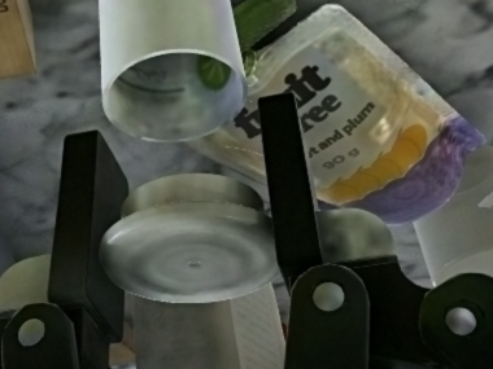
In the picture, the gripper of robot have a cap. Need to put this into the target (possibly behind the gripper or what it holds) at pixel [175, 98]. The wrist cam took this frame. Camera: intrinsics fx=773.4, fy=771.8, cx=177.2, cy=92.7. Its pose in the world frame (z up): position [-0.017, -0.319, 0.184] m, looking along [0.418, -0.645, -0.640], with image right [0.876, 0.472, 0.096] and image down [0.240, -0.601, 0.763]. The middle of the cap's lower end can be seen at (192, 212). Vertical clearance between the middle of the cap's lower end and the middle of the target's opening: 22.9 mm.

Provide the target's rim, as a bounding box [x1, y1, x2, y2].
[106, 52, 242, 139]

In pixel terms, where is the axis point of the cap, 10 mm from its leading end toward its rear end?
(194, 259)

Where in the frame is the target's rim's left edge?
(107, 107)

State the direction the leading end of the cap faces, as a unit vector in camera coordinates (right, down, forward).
[-0.02, -0.77, 0.63]

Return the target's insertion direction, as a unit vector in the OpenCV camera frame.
[-0.10, -0.76, 0.64]

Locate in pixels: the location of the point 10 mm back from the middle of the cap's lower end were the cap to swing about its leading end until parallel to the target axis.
(198, 259)

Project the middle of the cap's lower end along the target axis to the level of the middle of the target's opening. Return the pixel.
(180, 119)

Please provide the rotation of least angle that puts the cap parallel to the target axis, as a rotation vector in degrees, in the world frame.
[-3, 3, 0]

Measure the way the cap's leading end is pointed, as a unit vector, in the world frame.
[0.06, 0.05, -1.00]

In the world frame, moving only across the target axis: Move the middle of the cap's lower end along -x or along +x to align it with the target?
-x

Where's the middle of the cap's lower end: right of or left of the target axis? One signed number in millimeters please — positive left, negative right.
-0.6

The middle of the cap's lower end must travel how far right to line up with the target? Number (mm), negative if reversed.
-0.6

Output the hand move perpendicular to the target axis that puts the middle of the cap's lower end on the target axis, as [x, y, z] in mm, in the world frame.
[-4.2, 5.5, 0.0]

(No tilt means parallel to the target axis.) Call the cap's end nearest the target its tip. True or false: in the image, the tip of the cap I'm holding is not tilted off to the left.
True

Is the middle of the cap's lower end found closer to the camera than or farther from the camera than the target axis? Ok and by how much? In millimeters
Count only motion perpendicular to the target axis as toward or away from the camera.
6.9 mm farther
